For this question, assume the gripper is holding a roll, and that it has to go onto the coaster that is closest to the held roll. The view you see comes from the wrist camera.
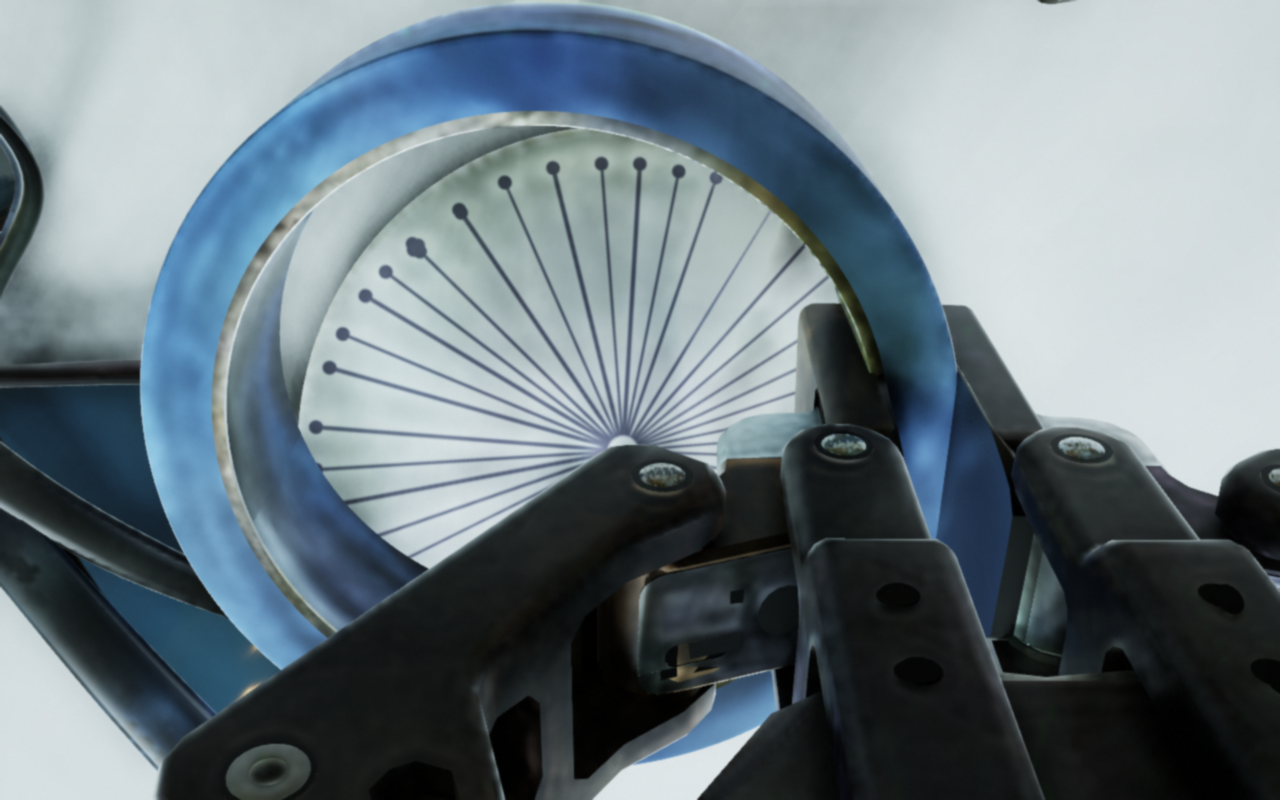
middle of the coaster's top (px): (624, 449)
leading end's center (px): (563, 366)
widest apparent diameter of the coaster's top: 641 px
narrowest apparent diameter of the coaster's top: 625 px
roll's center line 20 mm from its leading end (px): (555, 430)
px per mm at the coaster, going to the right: 6.2
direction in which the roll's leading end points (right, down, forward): [-0.01, -0.40, 0.91]

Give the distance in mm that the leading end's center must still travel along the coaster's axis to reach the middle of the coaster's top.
Unclear from nearly end-on: about 22 to 44 mm. A look from the side would help.
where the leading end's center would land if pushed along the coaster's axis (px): (549, 353)

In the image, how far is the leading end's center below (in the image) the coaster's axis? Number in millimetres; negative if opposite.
-15.5

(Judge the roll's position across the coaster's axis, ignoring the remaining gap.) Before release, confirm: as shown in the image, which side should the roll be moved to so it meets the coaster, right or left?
Right

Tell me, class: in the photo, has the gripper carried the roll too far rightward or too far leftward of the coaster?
It has carried it too far leftward.

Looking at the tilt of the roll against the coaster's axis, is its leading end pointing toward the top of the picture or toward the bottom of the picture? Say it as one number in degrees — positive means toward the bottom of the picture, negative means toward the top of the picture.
-18.8

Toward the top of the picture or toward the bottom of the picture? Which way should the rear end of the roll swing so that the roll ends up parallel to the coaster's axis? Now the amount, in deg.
up, 18.8 degrees

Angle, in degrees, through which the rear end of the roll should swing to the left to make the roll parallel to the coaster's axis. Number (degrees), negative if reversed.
-6.6

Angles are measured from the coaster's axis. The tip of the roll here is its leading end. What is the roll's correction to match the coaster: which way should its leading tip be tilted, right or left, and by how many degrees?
Left, 6.6 degrees
